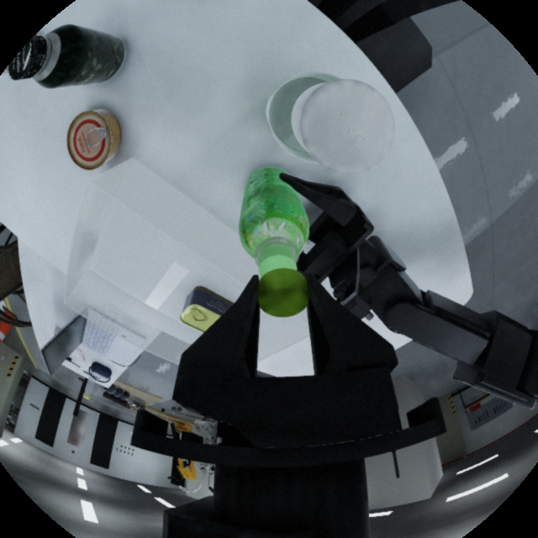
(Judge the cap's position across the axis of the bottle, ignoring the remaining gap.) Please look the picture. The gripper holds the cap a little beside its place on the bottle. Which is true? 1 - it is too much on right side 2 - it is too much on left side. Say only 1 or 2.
1
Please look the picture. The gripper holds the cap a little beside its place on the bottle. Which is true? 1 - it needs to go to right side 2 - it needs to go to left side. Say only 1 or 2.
2
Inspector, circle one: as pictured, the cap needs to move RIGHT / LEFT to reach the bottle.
Left
